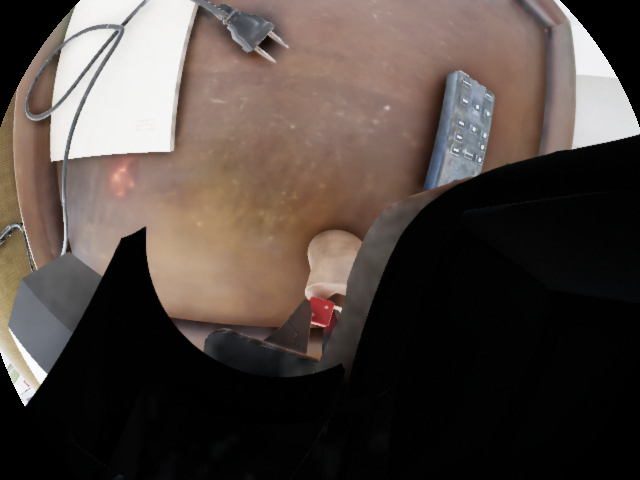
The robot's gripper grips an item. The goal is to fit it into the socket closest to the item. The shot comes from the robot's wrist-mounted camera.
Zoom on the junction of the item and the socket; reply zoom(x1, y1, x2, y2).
zoom(250, 240, 410, 400)
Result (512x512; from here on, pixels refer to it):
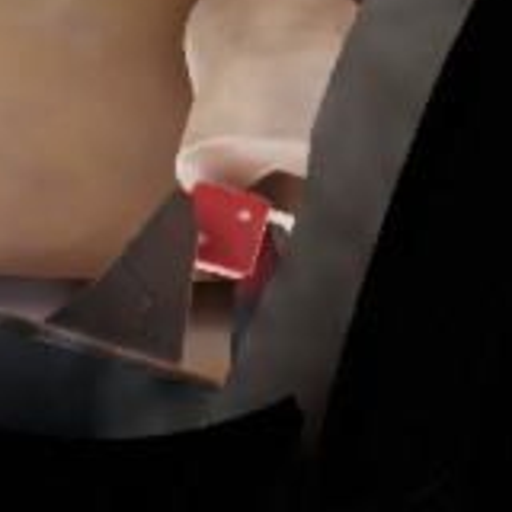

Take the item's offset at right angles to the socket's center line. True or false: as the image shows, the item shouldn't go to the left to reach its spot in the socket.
True

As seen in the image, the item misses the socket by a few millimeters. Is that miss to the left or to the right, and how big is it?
To the left, 13 mm

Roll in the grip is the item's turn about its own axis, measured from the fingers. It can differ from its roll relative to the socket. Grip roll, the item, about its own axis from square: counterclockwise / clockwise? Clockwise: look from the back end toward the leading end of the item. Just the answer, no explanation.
counterclockwise

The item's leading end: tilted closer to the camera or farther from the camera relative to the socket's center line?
closer

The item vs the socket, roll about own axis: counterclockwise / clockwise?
counterclockwise
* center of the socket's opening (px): (301, 199)
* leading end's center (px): (229, 193)
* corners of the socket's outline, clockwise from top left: (234, 196), (276, 167), (373, 202), (322, 226)
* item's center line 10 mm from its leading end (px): (214, 246)
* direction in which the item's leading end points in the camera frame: [0.27, -0.88, 0.40]
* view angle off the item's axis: 81 deg
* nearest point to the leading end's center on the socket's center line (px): (299, 208)
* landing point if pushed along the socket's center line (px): (232, 184)
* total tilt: 11 deg
